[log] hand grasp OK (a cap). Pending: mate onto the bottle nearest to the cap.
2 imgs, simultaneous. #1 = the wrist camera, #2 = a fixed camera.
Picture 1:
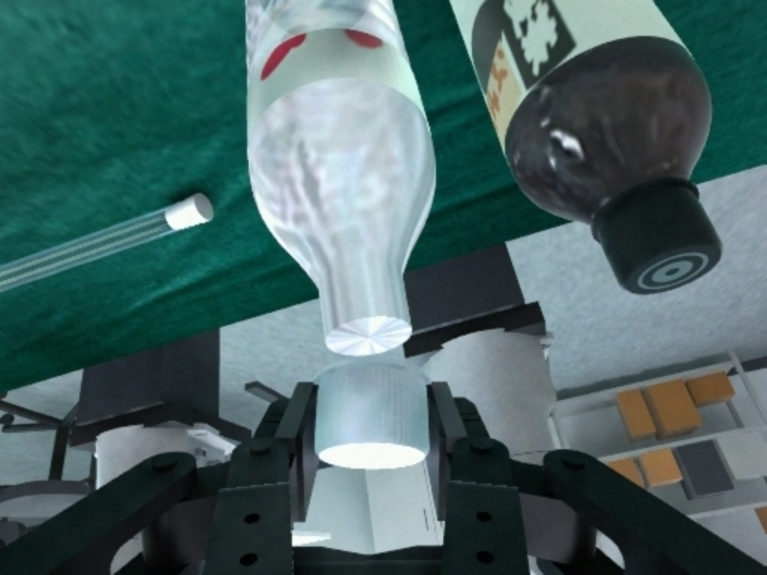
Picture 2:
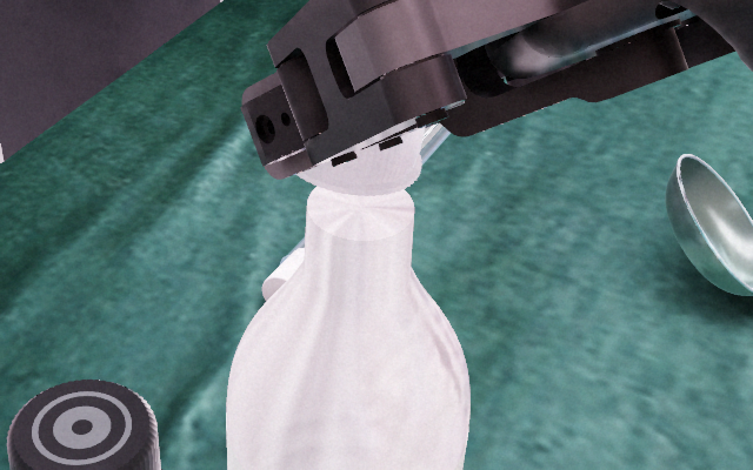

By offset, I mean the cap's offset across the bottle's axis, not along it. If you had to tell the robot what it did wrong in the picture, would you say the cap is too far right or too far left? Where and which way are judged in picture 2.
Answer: I'd say it's too far left.
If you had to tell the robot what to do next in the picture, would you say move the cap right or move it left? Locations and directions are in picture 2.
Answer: I'd say move it right.
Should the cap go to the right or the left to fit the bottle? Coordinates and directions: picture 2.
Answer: It should go to the right.
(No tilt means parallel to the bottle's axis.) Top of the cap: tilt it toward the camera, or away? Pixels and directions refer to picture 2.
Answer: Toward
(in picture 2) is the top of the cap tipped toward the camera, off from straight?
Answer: no
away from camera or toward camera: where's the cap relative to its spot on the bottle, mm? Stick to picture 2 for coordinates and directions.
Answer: away from camera, 4.2 mm
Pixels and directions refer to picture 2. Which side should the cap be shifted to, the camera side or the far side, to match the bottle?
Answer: The camera side, 4.2 mm.
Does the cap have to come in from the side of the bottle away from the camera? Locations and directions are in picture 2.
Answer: Yes
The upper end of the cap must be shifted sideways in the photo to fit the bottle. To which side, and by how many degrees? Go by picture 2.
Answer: Left, 7°
